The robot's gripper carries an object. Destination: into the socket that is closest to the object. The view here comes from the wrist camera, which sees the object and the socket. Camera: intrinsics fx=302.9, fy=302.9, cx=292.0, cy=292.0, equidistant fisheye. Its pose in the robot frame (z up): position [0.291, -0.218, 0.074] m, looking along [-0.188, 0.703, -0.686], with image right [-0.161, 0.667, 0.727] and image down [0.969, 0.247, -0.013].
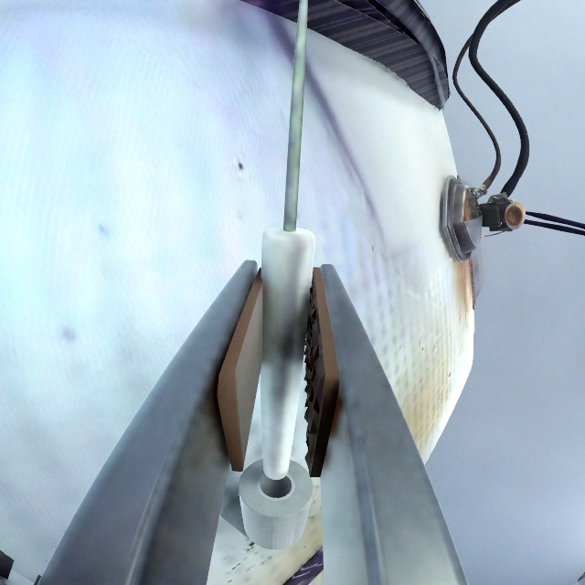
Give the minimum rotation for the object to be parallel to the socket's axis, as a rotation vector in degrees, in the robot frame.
[0, -1, -1]

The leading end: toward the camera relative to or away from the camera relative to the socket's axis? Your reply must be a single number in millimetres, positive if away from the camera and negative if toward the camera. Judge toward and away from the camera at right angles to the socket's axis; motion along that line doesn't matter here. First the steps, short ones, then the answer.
Leading end at (275,471), socket at (276,484)
Gap along the axis ≈ 7.4 mm
Pushed straight in, it lands at (275,480)
Its miss has a component of 4.4 px away from the camera
Scale that way ≈ 1.88 px/mm
Offset = 4.4 / 1.88 = 2.3 mm
=> 2.3

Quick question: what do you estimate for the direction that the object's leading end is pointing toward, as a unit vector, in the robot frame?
[0.82, 0.46, -0.33]

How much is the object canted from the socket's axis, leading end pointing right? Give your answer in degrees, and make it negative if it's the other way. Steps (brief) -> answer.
Leading end at (275,471)
50 mm back along its center line: (280,383)
If it were straight, that would be at (279,380)
The difference has a component of 0.9 px right
At about 3.28 px/mm, that's 0.9 / 3.28 = 0.3 mm
Its back end leans asin(0.3 / 50) = 0° that way
=> 0

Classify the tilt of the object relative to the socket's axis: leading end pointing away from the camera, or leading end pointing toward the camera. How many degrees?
away, 1°

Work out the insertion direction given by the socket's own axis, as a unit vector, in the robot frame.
[0.83, 0.46, -0.31]

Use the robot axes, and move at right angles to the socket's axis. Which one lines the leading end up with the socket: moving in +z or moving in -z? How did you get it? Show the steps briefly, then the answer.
Move right ≈ 0.4 mm, along [-0.12, 0.70, 0.71]
Move away from the camera ≈ -2.4 mm, along [-0.54, 0.55, -0.63]
z: 0.4 × 0.71 + -2.4 × -0.63 = 1.8 mm
=> +z
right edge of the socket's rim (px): (292,485)
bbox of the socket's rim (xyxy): [260, 472, 291, 498]
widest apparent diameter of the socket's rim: 32 px
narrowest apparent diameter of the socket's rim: 26 px
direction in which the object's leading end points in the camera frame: [-0.06, 0.91, 0.40]
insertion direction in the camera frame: [-0.06, 0.92, 0.38]
